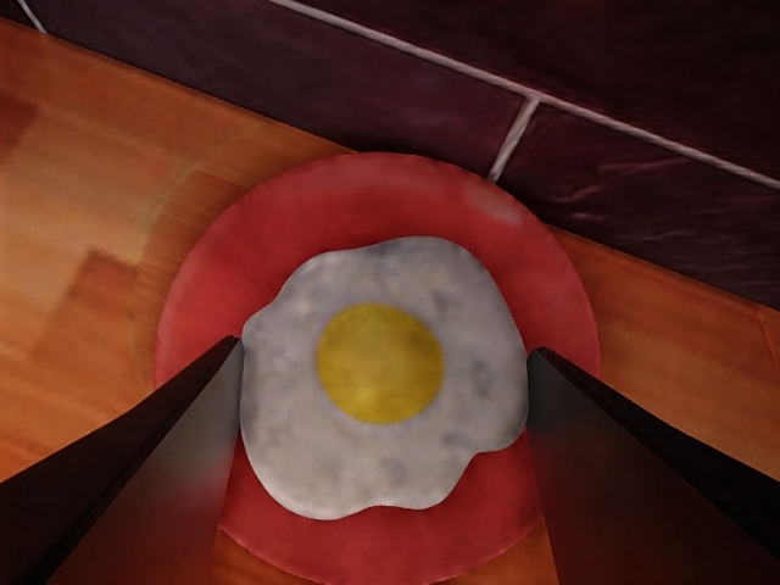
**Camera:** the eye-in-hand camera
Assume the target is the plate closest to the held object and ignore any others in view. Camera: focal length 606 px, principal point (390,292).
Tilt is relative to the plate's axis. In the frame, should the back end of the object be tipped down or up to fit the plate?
down

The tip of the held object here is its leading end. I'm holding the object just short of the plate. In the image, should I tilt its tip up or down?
Up

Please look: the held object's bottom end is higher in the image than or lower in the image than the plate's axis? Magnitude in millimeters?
Lower, 5.0 mm

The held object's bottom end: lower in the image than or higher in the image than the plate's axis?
Lower

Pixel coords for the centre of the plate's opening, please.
(388,353)

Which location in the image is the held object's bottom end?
(380,369)

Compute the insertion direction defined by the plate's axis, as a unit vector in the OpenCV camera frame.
[-0.07, 0.26, 0.96]

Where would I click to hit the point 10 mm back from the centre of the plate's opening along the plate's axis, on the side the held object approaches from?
(391,345)

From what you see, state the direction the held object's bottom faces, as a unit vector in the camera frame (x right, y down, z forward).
[-0.08, 0.33, 0.94]

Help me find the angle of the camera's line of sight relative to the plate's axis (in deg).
10.1 deg

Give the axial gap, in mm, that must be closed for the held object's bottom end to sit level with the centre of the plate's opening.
Unclear when looking along the axis: probably 2 to 16 mm. A side view would help.

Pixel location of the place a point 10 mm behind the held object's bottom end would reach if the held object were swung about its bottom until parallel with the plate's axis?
(383,362)

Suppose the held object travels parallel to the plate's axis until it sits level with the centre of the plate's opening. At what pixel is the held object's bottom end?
(378,376)
